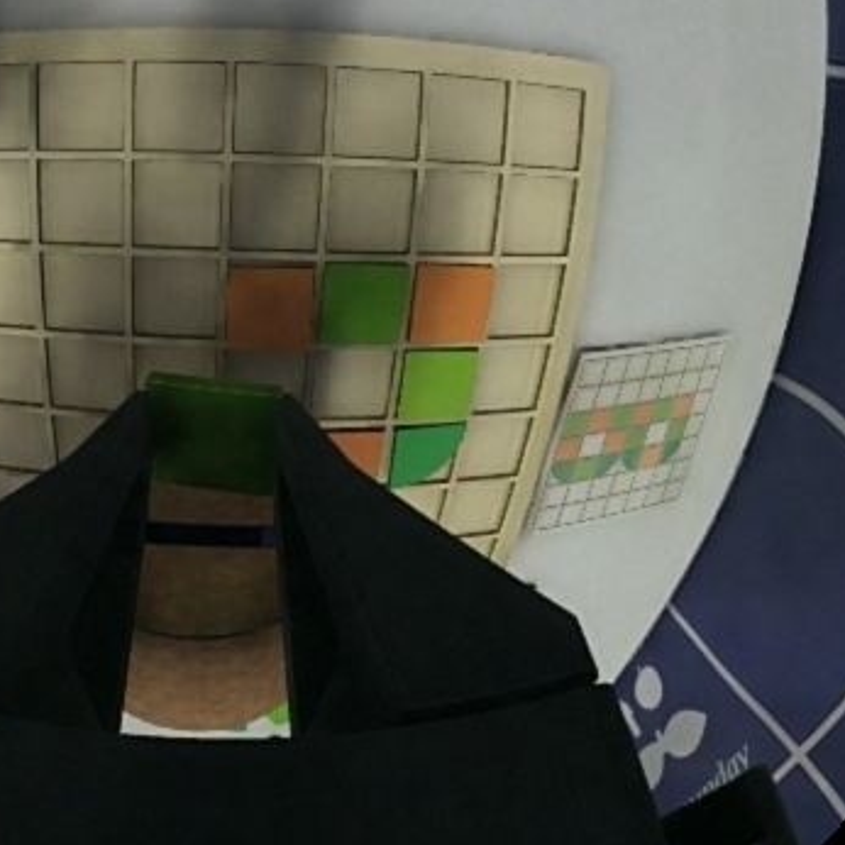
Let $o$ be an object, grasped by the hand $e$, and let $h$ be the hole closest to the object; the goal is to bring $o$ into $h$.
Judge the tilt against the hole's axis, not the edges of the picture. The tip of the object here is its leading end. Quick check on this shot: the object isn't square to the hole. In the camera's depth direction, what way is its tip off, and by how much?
Away from the camera, 6°
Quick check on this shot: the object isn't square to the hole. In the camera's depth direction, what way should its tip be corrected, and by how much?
Toward the camera, 6°
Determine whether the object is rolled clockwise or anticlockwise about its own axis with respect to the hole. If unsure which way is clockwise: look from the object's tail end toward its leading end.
Clockwise
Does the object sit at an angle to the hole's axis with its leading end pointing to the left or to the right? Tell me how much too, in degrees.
Left, 1°
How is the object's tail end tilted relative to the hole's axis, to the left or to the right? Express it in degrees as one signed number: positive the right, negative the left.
1
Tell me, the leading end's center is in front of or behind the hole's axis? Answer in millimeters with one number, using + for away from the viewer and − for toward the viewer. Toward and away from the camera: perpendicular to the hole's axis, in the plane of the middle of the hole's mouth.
0
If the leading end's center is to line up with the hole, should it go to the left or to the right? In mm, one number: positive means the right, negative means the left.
-3
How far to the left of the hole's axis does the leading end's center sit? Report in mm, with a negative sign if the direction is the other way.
-3
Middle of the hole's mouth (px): (198, 535)
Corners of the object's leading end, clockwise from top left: (154, 470), (274, 485), (273, 498), (150, 481)
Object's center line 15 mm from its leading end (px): (214, 430)
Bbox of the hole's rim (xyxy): [130, 521, 264, 546]
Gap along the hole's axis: 14 mm
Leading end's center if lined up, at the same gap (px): (198, 485)
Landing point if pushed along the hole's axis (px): (211, 534)
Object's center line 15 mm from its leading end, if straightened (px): (213, 425)
